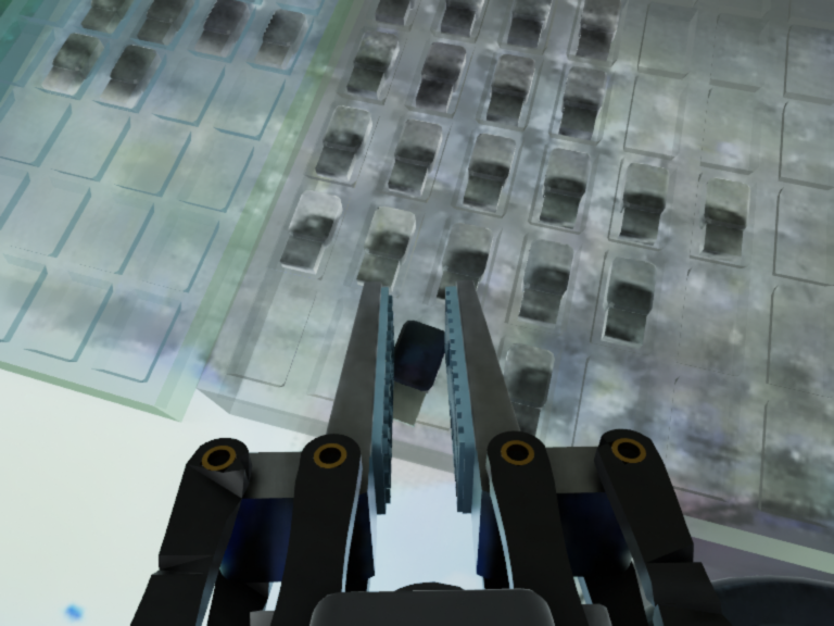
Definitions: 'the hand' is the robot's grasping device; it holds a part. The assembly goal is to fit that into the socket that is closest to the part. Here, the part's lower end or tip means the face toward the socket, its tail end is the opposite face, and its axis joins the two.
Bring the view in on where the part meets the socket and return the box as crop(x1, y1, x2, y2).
crop(280, 280, 500, 500)
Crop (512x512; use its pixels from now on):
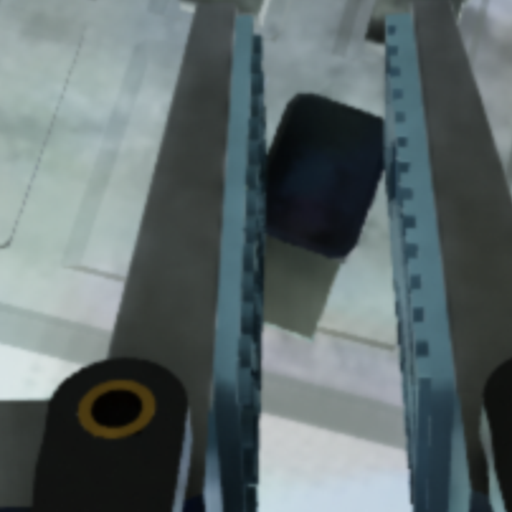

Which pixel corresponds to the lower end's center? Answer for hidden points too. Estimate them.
(307, 220)

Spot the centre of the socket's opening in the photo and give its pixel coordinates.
(362, 211)

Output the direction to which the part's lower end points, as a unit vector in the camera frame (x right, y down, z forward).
[0.01, 0.28, 0.96]

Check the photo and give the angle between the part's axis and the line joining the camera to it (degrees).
11

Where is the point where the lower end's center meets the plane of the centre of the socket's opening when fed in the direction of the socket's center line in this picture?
(310, 238)

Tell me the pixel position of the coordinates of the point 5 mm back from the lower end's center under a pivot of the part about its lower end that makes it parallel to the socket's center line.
(306, 208)

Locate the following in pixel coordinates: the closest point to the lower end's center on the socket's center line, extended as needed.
(361, 192)

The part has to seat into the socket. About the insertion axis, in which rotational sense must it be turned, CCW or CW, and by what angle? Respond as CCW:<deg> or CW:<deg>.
CCW:5

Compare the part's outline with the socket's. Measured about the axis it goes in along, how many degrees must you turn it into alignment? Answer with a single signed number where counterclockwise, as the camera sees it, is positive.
+5 degrees

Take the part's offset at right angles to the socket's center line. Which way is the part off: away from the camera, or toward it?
toward

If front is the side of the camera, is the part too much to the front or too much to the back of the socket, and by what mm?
Too much to the front, 3.2 mm.

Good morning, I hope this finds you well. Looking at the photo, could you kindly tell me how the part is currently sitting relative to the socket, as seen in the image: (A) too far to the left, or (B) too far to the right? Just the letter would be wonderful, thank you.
A

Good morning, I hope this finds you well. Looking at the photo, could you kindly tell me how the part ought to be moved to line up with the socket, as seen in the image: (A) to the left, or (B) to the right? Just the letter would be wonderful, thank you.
B

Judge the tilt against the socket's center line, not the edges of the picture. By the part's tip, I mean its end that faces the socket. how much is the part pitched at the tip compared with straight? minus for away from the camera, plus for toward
-6°

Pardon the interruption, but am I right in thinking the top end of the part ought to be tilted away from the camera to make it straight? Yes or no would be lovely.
Yes

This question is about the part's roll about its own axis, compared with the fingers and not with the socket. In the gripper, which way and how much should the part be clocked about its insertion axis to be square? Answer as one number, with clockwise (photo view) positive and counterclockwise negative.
-21°
